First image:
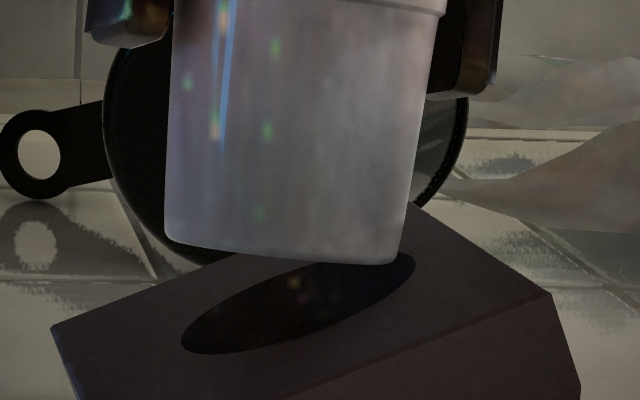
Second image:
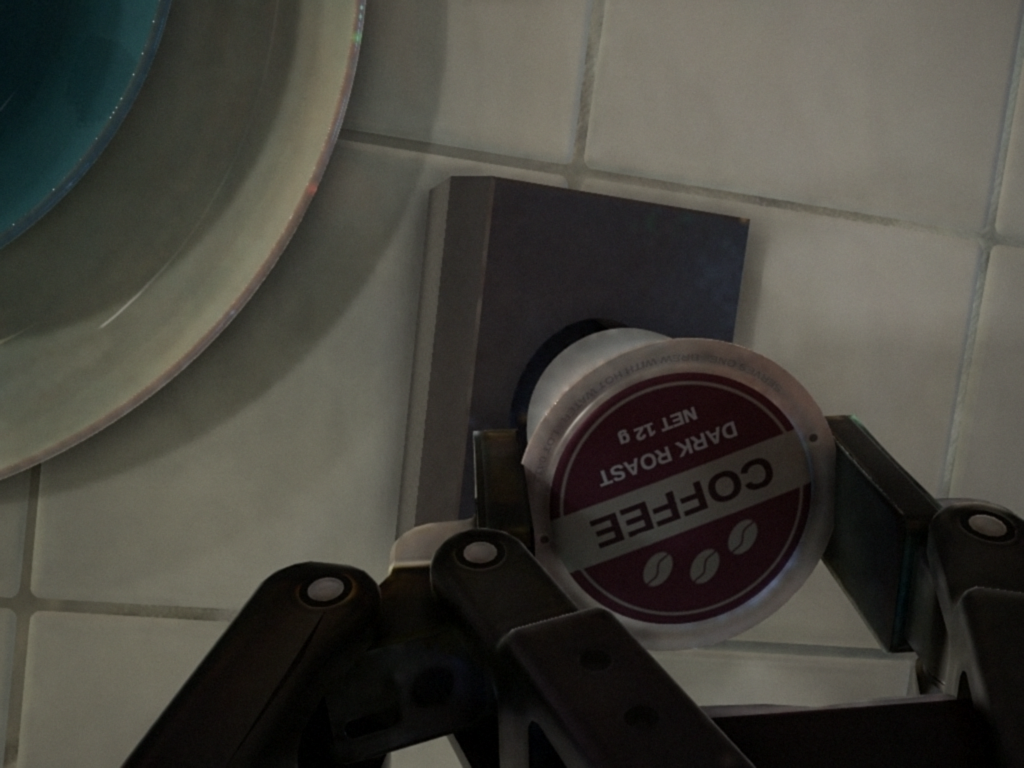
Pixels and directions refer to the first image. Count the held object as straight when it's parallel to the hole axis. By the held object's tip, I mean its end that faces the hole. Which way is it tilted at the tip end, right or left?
left
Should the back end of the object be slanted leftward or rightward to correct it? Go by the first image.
It should be slanted leftward.
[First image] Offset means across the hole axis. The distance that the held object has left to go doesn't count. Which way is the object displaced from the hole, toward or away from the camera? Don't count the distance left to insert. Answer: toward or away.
toward
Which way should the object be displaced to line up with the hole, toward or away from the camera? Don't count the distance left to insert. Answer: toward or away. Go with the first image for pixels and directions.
away
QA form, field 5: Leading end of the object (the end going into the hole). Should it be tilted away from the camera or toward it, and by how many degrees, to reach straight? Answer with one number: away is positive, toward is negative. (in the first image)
10°
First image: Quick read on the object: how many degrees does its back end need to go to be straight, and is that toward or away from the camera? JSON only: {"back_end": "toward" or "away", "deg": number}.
{"back_end": "toward", "deg": 10}
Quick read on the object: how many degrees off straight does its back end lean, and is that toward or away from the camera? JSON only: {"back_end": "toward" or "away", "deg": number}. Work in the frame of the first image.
{"back_end": "away", "deg": 10}
